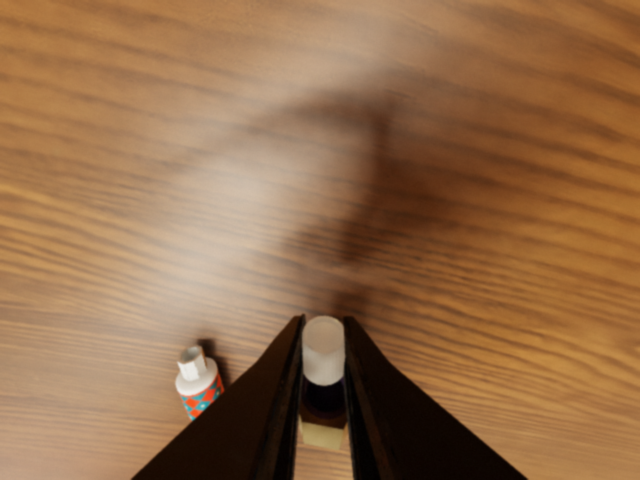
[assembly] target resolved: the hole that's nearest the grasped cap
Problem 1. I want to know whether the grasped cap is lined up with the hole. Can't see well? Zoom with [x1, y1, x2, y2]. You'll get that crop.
[280, 310, 400, 430]
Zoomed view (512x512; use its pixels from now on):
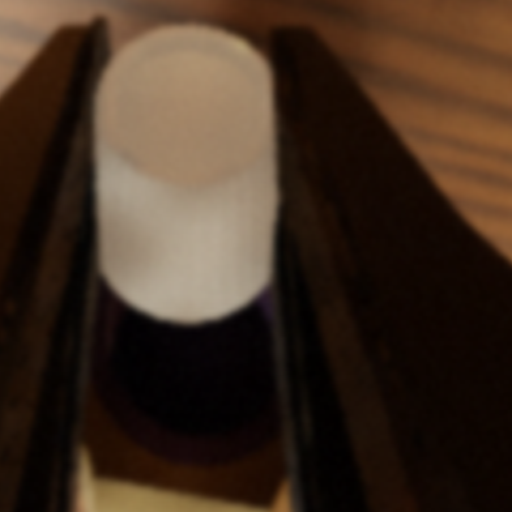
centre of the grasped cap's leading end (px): (186, 221)
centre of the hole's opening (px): (198, 323)
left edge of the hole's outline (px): (106, 315)
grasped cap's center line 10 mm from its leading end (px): (187, 153)
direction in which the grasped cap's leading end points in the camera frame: [0.00, 0.86, 0.50]
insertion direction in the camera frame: [-0.01, 0.82, 0.57]
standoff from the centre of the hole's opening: 16.3 mm
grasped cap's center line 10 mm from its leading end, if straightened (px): (189, 162)
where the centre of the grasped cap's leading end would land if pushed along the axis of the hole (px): (183, 300)
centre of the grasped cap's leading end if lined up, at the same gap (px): (203, 244)

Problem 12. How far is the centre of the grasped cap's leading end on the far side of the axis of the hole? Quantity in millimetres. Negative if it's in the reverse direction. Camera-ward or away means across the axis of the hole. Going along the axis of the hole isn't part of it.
1.9

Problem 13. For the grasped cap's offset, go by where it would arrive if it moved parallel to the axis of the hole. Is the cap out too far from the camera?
Yes

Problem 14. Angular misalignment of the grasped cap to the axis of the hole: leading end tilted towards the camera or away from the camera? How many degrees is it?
towards, 4.7°

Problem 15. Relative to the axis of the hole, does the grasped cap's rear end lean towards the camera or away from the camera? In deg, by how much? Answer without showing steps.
away, 4.7°

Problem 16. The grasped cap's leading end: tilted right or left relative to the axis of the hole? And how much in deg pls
right, 0.9°

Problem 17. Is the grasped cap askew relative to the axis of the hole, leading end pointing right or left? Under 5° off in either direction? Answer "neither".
neither
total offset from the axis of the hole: 2.5 mm
